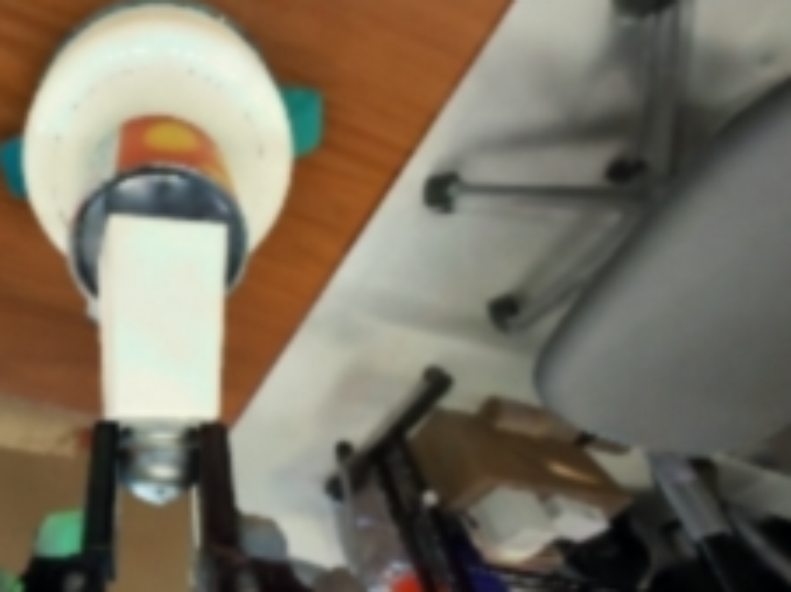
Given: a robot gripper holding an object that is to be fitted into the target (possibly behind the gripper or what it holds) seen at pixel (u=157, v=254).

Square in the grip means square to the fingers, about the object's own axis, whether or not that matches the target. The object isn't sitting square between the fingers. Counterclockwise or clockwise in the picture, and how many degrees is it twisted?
Clockwise, 10°
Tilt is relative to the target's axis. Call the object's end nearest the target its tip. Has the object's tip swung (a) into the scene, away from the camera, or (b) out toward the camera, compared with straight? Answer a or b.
b
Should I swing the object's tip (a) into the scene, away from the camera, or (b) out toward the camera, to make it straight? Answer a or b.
a
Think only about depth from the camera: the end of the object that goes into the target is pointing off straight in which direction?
Toward the camera
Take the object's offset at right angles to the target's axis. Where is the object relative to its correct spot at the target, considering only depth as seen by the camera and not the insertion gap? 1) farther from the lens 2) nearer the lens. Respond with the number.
2
